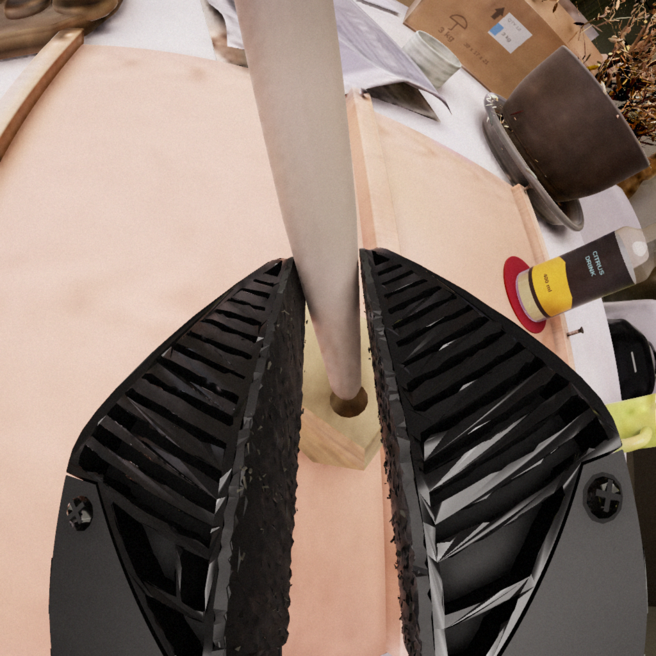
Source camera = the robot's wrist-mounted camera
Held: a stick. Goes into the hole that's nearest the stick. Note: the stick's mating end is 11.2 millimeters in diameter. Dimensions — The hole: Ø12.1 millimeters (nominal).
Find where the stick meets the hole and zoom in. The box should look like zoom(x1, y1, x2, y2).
zoom(290, 300, 410, 420)
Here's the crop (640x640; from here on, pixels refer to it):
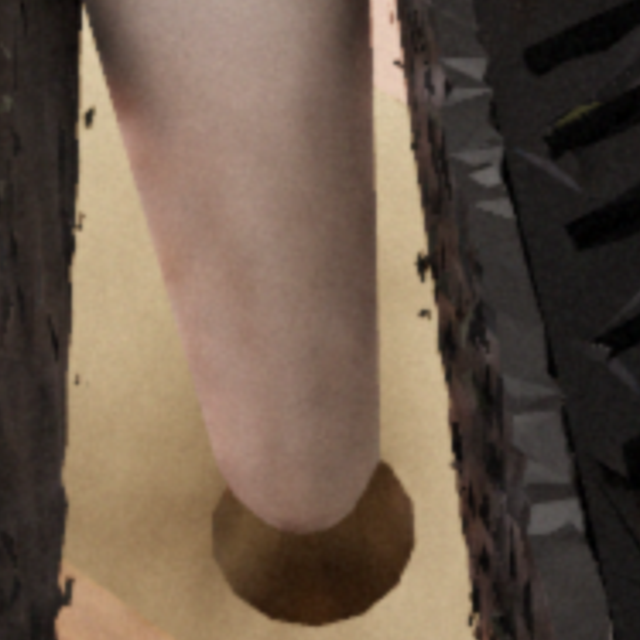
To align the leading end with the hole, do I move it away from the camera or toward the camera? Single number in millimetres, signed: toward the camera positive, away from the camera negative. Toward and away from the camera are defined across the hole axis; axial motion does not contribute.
0
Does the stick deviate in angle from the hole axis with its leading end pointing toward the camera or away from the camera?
toward
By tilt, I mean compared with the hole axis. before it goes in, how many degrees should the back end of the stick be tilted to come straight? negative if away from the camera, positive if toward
+8°
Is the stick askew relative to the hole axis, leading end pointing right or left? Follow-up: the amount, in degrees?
right, 1 degree
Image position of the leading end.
x=304, y=484
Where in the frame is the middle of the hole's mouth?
x=313, y=529
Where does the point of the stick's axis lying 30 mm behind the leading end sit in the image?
x=250, y=129
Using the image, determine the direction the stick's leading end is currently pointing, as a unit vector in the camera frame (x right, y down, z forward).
[0.12, 0.65, 0.75]
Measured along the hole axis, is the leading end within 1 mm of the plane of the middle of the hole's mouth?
no
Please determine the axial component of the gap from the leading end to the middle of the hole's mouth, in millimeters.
7 mm
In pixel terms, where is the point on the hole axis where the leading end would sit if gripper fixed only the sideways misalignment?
x=308, y=487
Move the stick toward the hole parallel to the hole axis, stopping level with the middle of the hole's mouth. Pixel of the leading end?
x=309, y=526
